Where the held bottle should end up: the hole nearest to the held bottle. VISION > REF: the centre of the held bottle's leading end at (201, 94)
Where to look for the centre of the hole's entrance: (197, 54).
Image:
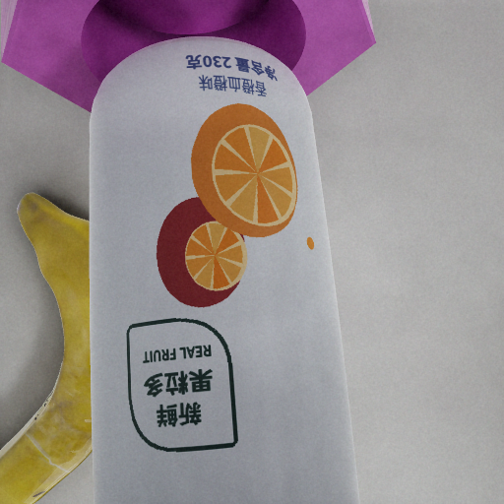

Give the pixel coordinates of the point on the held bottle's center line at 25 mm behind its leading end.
(207, 192)

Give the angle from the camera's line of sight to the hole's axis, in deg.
54 degrees

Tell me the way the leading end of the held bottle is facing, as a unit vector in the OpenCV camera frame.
[-0.09, -0.96, 0.26]

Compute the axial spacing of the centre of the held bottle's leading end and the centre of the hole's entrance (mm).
9.0 mm

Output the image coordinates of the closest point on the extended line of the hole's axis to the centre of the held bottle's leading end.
(200, 88)

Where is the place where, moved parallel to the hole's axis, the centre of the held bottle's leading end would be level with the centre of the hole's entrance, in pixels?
(197, 61)

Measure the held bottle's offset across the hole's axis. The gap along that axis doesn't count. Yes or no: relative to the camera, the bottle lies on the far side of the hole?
Yes

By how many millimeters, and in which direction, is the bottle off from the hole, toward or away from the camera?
2.8 mm away from the camera

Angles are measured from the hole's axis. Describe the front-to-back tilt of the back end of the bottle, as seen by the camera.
Leaning toward the camera

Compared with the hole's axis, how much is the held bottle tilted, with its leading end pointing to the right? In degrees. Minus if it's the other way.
+2

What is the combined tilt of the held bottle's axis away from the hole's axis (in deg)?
3 degrees
